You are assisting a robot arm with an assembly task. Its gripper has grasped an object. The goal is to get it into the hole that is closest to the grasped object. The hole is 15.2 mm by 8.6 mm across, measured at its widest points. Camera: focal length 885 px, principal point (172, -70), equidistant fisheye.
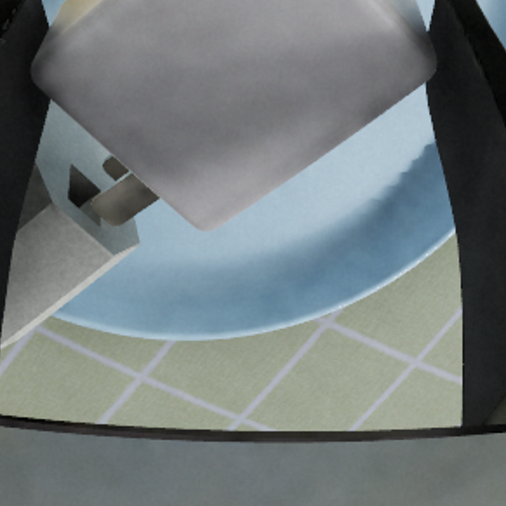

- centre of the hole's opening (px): (85, 194)
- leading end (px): (107, 195)
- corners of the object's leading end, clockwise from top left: (99, 162), (125, 185), (114, 229), (86, 205)
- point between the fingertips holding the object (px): (235, 14)
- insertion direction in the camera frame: [-0.74, 0.67, 0.08]
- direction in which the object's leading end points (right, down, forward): [-0.72, 0.62, 0.31]
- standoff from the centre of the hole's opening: 4 mm
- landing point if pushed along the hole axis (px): (91, 207)
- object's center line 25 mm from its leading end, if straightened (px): (204, 112)

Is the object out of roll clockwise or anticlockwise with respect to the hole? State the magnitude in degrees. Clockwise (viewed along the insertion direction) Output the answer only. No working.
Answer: clockwise, 0.5°

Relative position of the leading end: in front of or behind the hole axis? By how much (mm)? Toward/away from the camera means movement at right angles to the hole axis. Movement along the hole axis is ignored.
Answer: in front, 2 mm

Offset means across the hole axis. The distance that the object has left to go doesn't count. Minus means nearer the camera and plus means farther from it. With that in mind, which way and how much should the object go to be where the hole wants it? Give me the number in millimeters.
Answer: +2 mm

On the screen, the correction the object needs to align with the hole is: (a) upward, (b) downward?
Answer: (a) upward

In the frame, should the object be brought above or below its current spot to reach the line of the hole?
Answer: Above

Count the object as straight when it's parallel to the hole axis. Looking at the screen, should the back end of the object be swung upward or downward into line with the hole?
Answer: upward

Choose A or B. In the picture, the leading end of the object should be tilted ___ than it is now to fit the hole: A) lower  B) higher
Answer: A

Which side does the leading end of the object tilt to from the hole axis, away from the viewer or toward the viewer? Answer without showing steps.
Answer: away

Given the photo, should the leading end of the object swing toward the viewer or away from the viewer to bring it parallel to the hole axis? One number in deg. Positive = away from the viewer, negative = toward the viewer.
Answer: -12.6

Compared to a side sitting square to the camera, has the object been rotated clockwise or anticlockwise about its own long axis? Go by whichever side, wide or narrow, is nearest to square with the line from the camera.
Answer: anticlockwise
